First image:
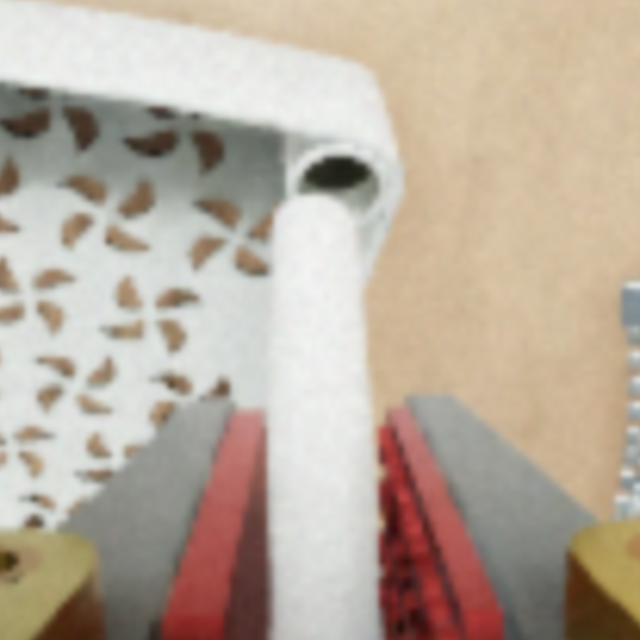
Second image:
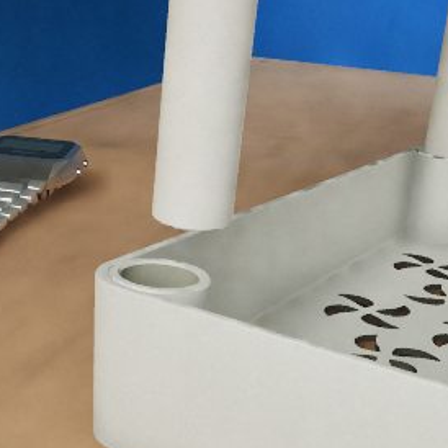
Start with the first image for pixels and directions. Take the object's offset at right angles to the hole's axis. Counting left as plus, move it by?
-4.2 mm

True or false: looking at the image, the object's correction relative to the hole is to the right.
True

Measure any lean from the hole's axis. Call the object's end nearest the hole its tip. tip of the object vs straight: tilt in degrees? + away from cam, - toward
+4°

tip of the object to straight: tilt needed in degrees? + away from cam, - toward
-4°

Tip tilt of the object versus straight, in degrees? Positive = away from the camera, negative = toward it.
+4°
